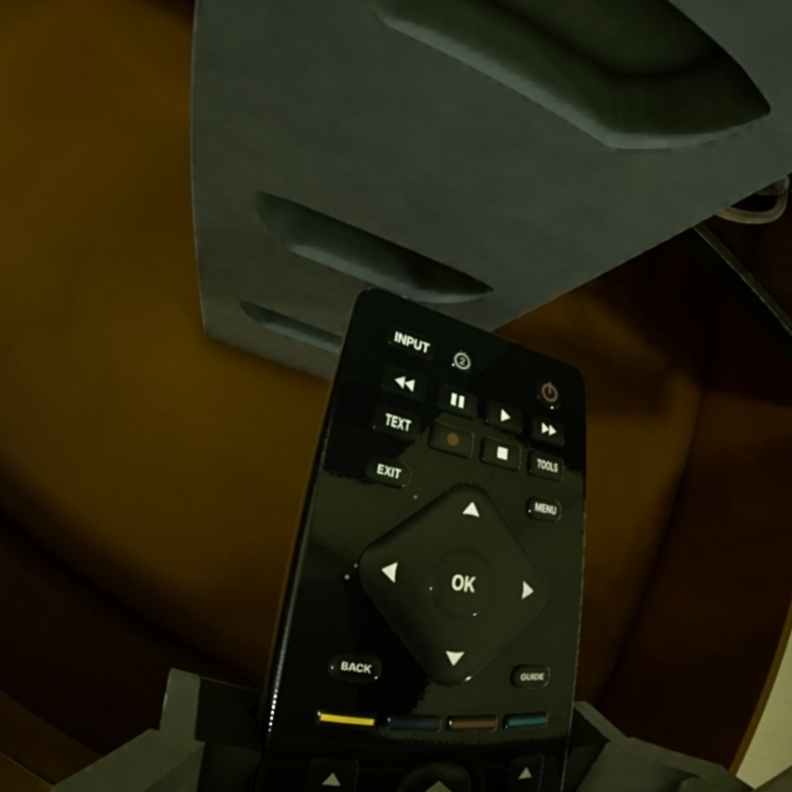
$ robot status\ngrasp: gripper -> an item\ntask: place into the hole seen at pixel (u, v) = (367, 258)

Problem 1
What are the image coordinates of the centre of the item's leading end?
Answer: (463, 347)

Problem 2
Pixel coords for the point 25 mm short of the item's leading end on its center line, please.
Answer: (451, 454)

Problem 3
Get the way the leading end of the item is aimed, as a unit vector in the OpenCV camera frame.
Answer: [0.12, -0.81, 0.57]

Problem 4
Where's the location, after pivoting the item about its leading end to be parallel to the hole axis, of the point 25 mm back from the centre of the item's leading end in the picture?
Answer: (439, 458)

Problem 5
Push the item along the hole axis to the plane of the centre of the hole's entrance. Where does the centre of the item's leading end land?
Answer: (475, 292)

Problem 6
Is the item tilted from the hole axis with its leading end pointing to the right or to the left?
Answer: left

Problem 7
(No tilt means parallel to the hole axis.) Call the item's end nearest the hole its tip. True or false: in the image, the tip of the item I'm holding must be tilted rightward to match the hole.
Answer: True

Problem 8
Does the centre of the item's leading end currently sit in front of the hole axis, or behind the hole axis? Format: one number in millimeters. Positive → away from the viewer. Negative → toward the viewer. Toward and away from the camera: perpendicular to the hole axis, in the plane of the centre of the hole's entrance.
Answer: 2.5

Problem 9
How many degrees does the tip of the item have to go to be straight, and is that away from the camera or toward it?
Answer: 12°, toward the camera

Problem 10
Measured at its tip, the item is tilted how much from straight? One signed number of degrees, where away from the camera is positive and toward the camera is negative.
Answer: +12°
